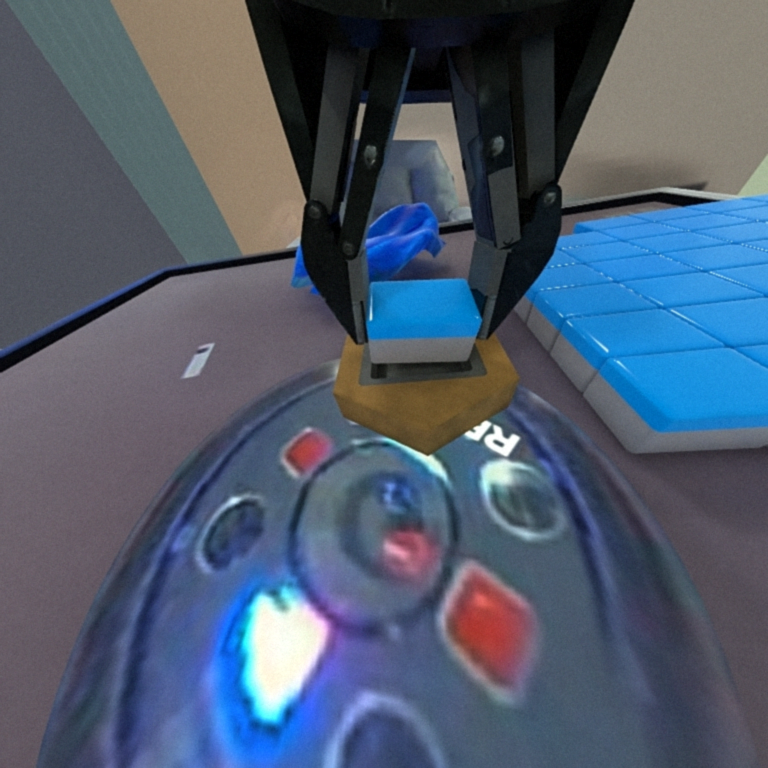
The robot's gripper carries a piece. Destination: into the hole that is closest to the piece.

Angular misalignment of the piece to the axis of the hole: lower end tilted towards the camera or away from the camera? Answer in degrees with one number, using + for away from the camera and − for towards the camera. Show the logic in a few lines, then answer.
If it were straight, the piece would be seen about 55° from end-on
It's seen about 48° from end-on
Its upper end leans 55 - 48 = 7° towards the camera, so its lower end points away from the camera
=> +7
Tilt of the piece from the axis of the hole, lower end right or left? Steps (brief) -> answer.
Lower end at [416, 340]
20 mm back along its center line: [419, 310]
If it were straight, that would be at [415, 307]
The difference has a component of 4.1 px right
At about 1.98 px/mm, that's 4.1 / 1.98 = 2.1 mm
Its upper end leans asin(2.1 / 20) = 6° that way, so its lower end points left
=> left
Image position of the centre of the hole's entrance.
[417, 352]
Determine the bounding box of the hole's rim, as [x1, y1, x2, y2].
[370, 328, 473, 379]
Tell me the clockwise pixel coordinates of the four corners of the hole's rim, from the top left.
[374, 337], [458, 328], [473, 370], [370, 379]
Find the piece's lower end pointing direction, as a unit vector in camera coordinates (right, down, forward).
[0.05, 0.60, 0.80]
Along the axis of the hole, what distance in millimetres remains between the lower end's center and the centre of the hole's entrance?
8.6 mm
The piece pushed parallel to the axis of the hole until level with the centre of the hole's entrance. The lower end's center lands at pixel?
[417, 352]
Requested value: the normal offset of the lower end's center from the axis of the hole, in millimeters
0.2
